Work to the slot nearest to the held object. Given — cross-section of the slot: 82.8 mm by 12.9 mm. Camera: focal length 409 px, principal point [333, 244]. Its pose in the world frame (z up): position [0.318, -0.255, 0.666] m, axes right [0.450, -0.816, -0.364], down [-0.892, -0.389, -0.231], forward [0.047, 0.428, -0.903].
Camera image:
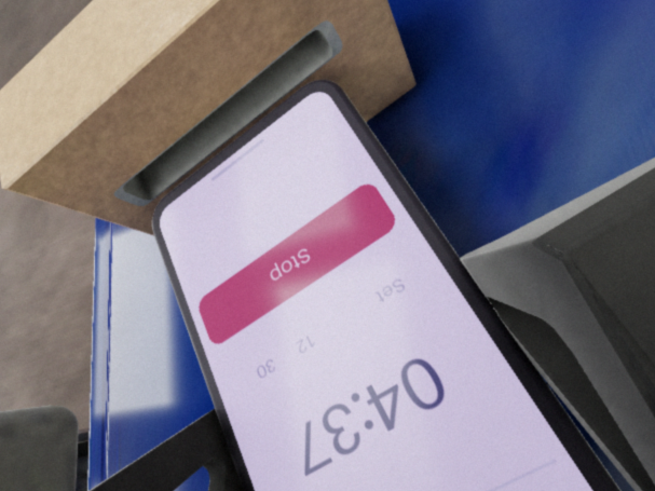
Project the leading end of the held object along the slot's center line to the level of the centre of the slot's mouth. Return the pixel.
[230, 135]
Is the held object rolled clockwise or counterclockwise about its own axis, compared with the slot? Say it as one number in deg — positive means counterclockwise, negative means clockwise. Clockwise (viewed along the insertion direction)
0
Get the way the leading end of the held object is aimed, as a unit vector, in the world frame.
[0.54, 0.84, 0.00]
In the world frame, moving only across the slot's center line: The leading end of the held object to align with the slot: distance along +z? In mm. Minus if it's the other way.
+5.9
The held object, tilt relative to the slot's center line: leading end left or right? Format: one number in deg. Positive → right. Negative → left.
0
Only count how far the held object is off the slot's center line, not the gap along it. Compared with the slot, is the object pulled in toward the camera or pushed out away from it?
Pushed out
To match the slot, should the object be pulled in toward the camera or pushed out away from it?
Pulled in
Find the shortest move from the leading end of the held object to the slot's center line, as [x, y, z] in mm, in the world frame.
[1.7, -1.1, 5.9]
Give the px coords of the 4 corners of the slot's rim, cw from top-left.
[118, 189], [318, 25], [335, 54], [148, 201]
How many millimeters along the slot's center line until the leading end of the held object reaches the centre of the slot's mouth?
5.6 mm
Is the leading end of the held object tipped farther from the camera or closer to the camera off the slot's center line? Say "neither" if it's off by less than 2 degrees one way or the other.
neither
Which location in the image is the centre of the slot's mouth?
[224, 123]
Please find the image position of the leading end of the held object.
[236, 147]
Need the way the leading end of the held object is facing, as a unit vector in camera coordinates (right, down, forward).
[-0.45, -0.81, 0.39]
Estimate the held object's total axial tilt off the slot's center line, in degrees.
0
